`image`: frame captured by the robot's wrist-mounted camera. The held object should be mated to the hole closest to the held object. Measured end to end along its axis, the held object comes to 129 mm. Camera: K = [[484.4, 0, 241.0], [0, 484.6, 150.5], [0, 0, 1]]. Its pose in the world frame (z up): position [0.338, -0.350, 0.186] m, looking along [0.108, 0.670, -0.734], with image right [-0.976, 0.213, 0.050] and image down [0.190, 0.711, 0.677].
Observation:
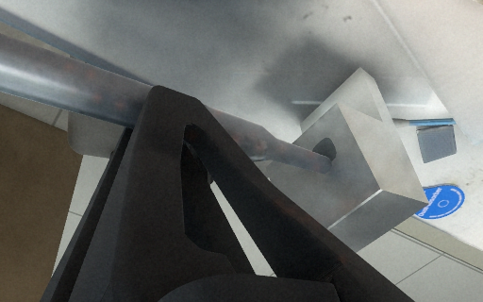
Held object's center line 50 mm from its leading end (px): [211, 129]
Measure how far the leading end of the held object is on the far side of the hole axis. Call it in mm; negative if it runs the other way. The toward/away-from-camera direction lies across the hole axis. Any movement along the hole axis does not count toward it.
-4.2
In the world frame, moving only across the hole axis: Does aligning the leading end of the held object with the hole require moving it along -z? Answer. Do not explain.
Yes
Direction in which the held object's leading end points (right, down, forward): [0.77, 0.23, 0.59]
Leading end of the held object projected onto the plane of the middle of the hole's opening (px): [328, 166]
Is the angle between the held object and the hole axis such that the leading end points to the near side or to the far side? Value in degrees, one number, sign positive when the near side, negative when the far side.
2
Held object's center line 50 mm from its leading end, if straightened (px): [213, 130]
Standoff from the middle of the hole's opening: 1.1 mm
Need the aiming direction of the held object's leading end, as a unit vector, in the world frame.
[-0.64, 0.73, -0.24]
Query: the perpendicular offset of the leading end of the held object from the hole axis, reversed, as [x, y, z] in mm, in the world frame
[0.6, -1.5, -5.6]
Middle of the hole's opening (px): [323, 153]
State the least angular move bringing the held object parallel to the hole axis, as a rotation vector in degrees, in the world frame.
[-1, -1, -1]
